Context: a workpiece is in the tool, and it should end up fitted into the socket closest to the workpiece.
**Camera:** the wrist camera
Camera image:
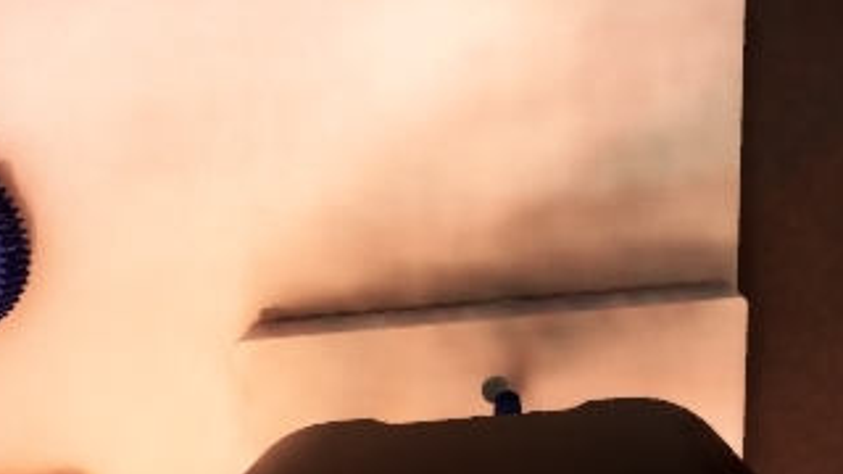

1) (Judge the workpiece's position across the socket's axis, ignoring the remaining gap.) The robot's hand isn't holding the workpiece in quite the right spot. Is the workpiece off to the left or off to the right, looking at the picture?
It's off to the right.

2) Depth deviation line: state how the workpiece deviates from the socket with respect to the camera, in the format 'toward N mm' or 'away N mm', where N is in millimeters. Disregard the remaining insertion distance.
away 3.9 mm
